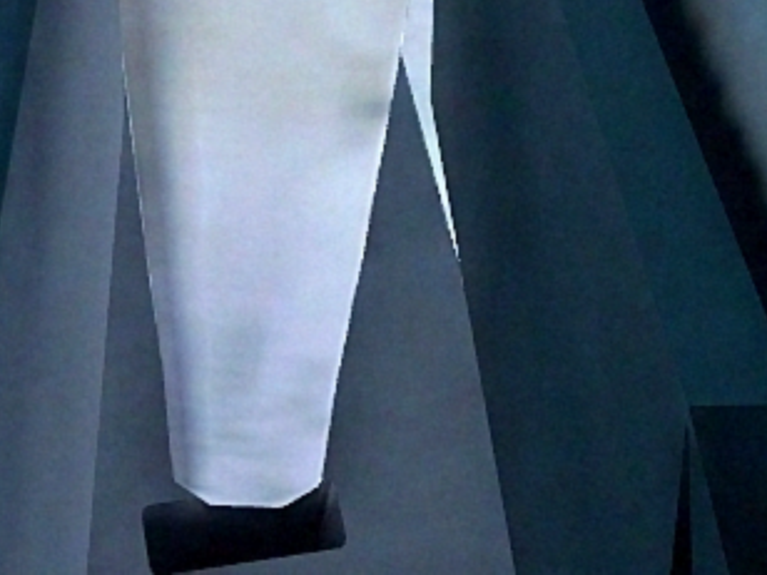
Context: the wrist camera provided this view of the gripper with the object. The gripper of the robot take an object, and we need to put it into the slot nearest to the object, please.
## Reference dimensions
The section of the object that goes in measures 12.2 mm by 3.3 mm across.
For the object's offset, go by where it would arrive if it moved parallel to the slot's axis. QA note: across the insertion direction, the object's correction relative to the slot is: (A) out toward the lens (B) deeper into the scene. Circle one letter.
B
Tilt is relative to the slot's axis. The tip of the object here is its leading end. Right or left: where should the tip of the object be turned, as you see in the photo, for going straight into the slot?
left
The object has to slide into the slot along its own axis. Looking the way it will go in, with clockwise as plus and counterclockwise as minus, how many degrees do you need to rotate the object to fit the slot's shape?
-12°
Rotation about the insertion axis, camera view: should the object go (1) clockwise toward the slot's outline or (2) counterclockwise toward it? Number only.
2
